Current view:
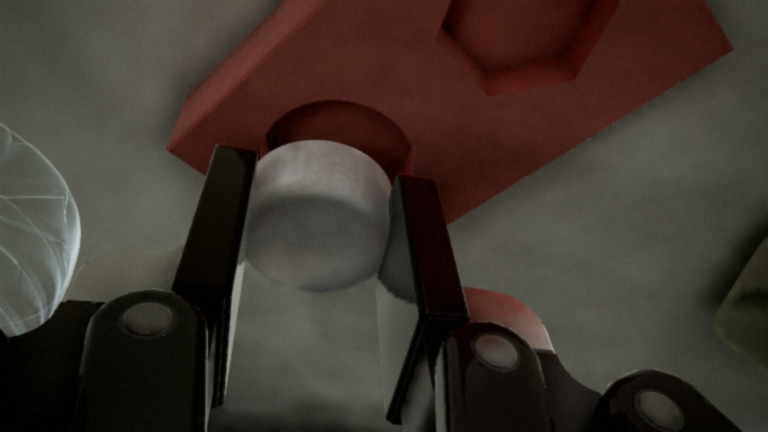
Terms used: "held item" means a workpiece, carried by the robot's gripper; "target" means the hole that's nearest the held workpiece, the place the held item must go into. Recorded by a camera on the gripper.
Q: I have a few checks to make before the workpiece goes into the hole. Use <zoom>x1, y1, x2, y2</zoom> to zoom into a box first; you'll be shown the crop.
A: <zoom>140, 0, 490, 350</zoom>
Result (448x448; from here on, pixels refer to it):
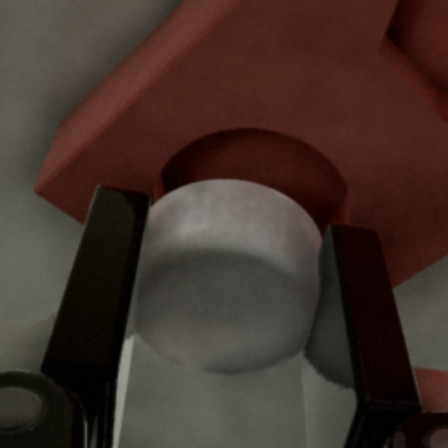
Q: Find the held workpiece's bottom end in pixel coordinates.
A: (230, 253)
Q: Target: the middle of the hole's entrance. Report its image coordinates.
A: (252, 210)
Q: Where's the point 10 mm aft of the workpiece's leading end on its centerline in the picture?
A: (224, 302)
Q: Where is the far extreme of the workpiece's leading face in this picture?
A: (224, 316)
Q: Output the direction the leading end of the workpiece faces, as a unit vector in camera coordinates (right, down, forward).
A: [0.01, -0.70, 0.72]
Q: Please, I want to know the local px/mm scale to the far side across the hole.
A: 5.2
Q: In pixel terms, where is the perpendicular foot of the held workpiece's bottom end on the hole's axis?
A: (250, 233)
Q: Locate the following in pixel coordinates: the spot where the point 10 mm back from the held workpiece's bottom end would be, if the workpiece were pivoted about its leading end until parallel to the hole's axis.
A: (225, 302)
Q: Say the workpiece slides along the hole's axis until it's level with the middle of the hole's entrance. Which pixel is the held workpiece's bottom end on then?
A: (233, 229)
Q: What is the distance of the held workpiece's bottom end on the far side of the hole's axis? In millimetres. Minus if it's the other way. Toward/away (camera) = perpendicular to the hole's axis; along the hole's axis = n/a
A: 4.3
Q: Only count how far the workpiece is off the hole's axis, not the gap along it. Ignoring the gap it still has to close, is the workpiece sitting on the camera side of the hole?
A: No
